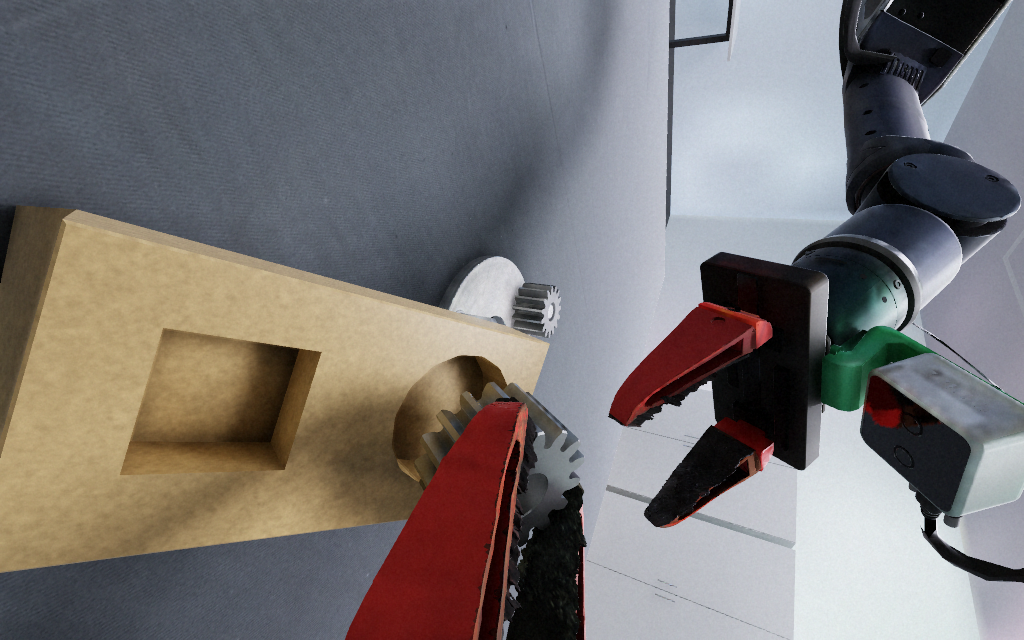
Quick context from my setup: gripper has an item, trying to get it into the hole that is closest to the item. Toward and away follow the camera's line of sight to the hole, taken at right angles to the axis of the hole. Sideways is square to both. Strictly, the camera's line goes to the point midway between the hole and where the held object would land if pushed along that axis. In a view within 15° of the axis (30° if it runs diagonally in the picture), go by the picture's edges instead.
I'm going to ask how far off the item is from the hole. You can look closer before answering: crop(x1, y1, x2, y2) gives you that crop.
crop(350, 320, 590, 560)
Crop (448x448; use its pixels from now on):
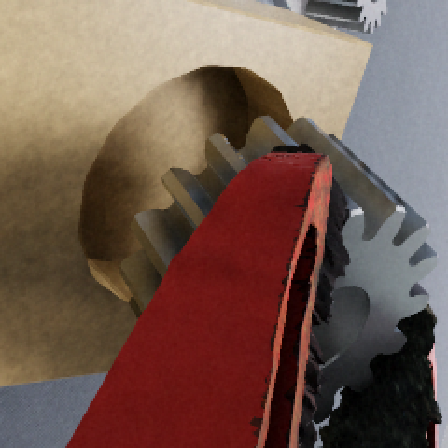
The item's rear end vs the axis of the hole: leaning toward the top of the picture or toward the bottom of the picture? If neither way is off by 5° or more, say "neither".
down
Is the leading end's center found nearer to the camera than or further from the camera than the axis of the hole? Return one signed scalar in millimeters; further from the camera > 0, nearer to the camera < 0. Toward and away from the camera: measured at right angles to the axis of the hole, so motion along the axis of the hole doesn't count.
4
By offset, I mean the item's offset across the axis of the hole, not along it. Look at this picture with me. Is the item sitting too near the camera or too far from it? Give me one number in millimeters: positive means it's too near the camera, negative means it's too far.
-4 mm
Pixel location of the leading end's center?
x=241, y=224
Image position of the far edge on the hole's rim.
x=265, y=238
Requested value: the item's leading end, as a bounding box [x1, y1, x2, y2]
[119, 114, 345, 326]
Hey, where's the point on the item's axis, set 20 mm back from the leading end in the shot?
x=307, y=307
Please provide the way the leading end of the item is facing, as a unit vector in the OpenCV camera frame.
[-0.54, -0.42, 0.73]
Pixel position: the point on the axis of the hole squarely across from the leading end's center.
x=229, y=210
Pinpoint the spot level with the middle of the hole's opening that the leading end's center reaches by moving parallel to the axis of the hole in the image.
x=209, y=200
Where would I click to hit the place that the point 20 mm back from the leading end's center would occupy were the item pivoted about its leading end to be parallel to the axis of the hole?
x=320, y=284
